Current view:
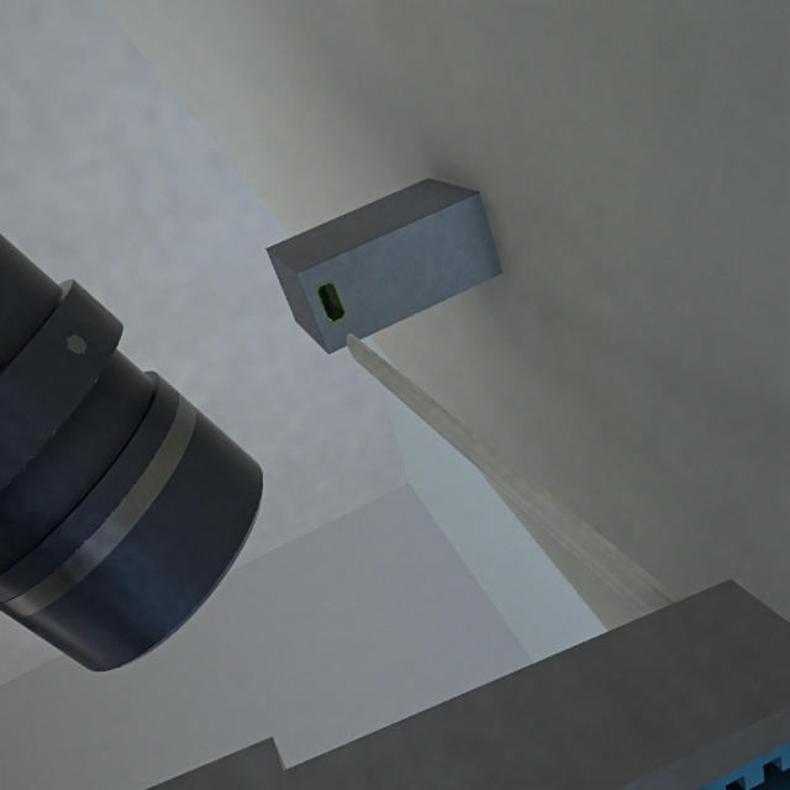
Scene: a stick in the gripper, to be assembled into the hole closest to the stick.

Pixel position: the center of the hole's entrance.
(331, 302)
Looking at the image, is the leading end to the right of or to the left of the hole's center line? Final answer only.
left
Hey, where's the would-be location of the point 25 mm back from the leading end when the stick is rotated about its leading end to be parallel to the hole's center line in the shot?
(385, 376)
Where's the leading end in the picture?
(350, 344)
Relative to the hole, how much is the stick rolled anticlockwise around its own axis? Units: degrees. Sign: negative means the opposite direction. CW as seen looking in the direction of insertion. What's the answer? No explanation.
-4
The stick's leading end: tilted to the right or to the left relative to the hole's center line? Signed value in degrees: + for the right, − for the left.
-1
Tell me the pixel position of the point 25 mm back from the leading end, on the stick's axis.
(387, 375)
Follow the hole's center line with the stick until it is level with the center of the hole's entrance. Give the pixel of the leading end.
(322, 318)
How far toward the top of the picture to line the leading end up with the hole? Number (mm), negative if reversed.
4.2
